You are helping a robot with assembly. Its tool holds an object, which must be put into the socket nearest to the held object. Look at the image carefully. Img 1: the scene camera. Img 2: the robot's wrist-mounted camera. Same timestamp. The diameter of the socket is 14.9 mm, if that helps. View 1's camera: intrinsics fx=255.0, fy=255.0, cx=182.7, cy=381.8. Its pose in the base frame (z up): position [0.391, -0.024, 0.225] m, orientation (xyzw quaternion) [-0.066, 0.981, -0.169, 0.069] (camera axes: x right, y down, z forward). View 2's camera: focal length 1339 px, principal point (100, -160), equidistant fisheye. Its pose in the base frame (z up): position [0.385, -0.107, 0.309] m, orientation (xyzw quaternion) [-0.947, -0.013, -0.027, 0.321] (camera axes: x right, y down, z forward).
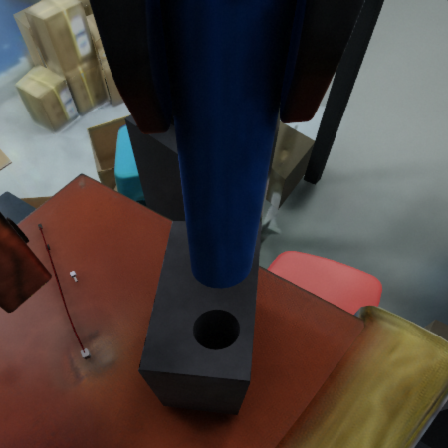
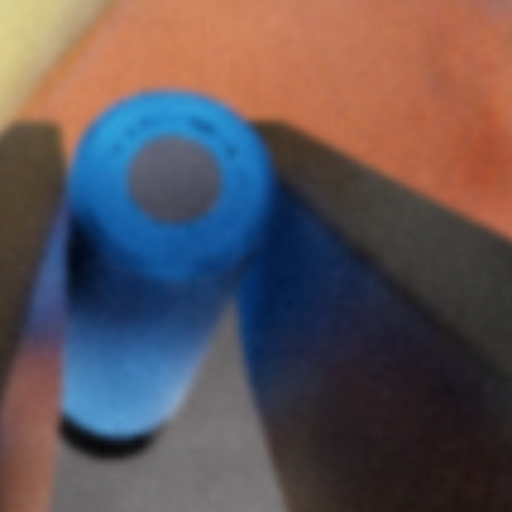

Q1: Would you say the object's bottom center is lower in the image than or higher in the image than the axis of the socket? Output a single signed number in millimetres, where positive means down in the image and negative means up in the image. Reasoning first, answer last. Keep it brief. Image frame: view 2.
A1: Bottom at (117, 370), socket at (109, 397)
Gap along the axis ≈ 23.3 mm
Pushed straight in, it lands at (103, 421)
Its miss has a component of 23.4 px down in the image
Scale that way ≈ 8.17 px/mm
Offset = 23.4 / 8.17 = 2.9 mm
Final answer: 2.9
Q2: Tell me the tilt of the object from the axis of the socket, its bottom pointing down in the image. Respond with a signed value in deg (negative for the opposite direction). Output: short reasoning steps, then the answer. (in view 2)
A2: Bottom at (117, 370)
50 mm back along its center line: (174, 177)
If it were straight, that would be at (171, 178)
The difference has a component of 0.8 px up in the image
At about 13.68 px/mm, that's 0.8 / 13.68 = 0.1 mm
Its rear end leans asin(0.1 / 50) = 0° that way
Final answer: 0
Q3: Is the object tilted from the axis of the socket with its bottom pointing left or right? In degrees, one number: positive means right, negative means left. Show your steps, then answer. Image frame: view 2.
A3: Bottom at (117, 370)
50 mm back along its center line: (174, 177)
If it were straight, that would be at (171, 178)
The difference has a component of 3.8 px right
At about 14.79 px/mm, that's 3.8 / 14.79 = 0.3 mm
Its rear end leans asin(0.3 / 50) = 0° that way
Final answer: 0
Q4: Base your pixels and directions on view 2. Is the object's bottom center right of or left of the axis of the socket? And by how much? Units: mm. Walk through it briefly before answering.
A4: Bottom at (117, 370), socket at (109, 397)
Gap along the axis ≈ 23.3 mm
Pushed straight in, it lands at (103, 421)
Its miss has a component of 5.8 px left
Scale that way ≈ 8.55 px/mm
Offset = 5.8 / 8.55 = 0.7 mm
Final answer: 0.7 mm left
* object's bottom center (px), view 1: (221, 266)
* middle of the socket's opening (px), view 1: (216, 329)
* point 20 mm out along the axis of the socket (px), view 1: (216, 285)
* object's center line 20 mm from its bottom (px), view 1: (223, 174)
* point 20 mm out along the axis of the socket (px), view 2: (122, 352)
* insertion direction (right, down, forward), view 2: [-0.06, 0.61, 0.79]
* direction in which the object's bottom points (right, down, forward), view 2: [-0.06, 0.61, 0.79]
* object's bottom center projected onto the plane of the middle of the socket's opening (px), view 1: (219, 321)
